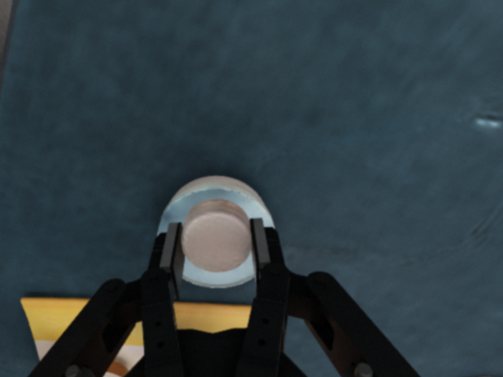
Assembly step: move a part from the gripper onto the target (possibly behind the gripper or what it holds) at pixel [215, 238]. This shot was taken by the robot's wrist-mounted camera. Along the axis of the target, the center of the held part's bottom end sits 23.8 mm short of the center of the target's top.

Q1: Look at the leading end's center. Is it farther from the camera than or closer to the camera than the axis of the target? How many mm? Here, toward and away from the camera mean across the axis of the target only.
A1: 23.3 mm closer
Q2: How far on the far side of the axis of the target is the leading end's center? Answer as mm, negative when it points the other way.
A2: -23.3
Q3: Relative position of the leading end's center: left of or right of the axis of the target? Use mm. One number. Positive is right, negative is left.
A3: +0.5
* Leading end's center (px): (216, 228)
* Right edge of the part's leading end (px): (250, 229)
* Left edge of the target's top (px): (158, 237)
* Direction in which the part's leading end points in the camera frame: [0.08, -0.42, 0.91]
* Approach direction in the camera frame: [0.07, -0.43, 0.90]
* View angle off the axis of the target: 33.7 deg
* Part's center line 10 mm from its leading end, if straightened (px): (216, 237)
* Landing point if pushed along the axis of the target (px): (217, 208)
